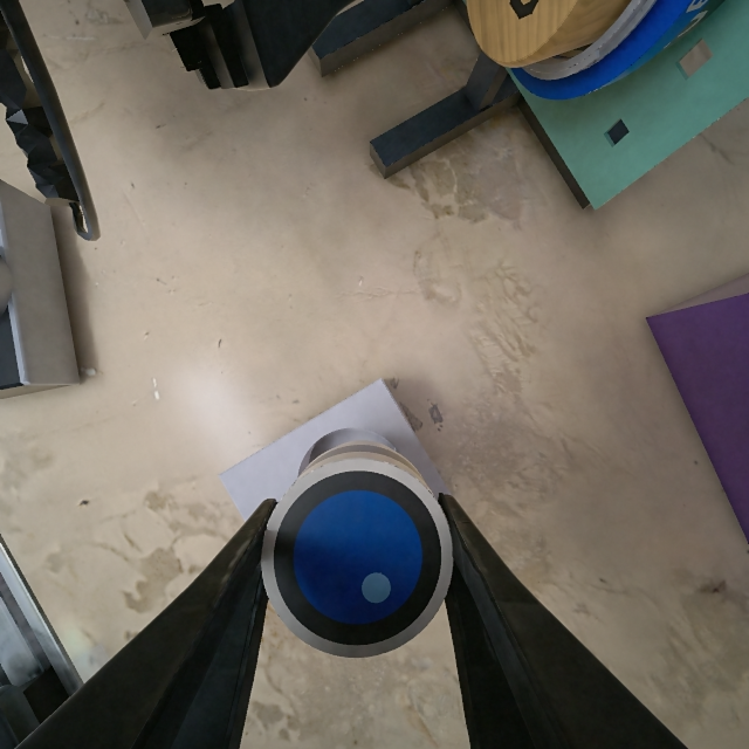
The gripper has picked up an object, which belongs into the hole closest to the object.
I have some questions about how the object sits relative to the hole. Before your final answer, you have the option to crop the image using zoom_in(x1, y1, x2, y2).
zoom_in(250, 390, 490, 630)
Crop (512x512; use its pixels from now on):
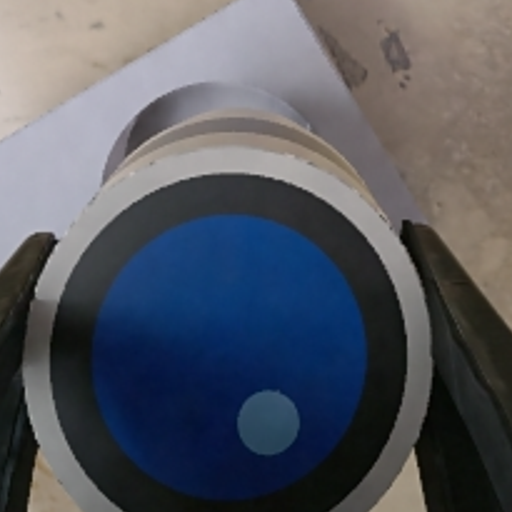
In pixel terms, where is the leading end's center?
[237, 226]
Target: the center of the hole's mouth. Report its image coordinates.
[217, 199]
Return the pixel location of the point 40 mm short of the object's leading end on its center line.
[231, 330]
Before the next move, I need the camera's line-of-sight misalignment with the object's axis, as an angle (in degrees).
20°
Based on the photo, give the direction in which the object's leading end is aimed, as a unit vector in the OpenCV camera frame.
[-0.02, 0.07, 1.00]
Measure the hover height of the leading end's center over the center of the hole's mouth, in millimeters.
27.3 mm
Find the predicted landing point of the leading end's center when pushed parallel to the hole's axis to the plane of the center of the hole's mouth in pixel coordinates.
[241, 183]
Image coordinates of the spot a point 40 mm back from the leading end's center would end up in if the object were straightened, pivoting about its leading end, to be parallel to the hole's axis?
[229, 339]
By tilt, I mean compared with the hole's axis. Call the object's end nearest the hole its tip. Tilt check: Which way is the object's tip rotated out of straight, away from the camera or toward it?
The tip is rotated 2° away from the camera.
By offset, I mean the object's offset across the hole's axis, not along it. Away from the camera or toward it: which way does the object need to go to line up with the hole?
away
